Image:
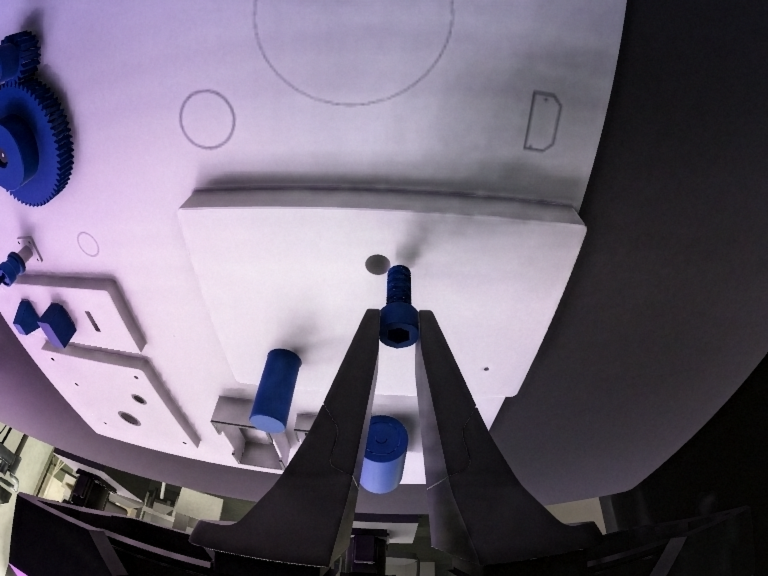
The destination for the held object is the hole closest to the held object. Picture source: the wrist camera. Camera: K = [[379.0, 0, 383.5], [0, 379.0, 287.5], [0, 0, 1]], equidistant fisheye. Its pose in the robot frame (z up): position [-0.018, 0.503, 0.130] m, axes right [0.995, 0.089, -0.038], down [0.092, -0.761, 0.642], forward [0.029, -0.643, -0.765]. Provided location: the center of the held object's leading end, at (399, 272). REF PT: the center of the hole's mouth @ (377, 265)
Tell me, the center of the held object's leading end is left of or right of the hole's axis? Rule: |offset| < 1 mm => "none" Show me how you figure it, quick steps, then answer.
Leading end at (399, 272), hole at (377, 265)
Gap along the axis ≈ 4.9 mm
Pushed straight in, it lands at (399, 264)
Its miss has a component of 21.2 px right
Scale that way ≈ 2.79 px/mm
Offset = 21.2 / 2.79 = 7.6 mm
Answer: right

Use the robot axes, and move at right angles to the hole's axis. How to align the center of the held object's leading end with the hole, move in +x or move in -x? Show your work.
Move right ≈ -7.6 mm, along [1.00, 0.06, 0.00]
Move away from the camera ≈ 0.7 mm, along [0.06, -1.00, 0.00]
x: -7.6 × 1.0 + 0.7 × 0.06 = -7.6 mm
Answer: -x

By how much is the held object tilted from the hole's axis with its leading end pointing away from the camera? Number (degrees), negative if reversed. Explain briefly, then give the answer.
Leading end at (399, 272)
20 mm back along its center line: (398, 315)
If it were straight, that would be at (398, 312)
The difference has a component of 2.7 px away from the camera
At about 2.33 px/mm, that's 2.7 / 2.33 = 1.2 mm
Its tail end leans asin(1.2 / 20) = 3° that way, so its leading end points toward the camera
Answer: -3

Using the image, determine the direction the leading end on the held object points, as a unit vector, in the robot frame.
[-0.01, 0.06, -1.00]

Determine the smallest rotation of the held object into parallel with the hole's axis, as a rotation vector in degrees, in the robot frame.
[-3, -1, 0]

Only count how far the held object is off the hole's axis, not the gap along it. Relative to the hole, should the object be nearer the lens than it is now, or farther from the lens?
Farther

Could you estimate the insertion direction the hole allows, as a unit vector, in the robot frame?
[0.00, 0.00, -1.00]
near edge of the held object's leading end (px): (399, 263)
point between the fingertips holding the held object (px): (394, 317)
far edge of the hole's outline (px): (377, 274)
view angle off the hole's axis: 37 degrees
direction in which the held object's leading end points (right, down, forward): [0.03, -0.69, 0.73]
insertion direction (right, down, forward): [0.04, -0.64, 0.77]
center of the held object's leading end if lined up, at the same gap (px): (377, 273)
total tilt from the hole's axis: 3 degrees
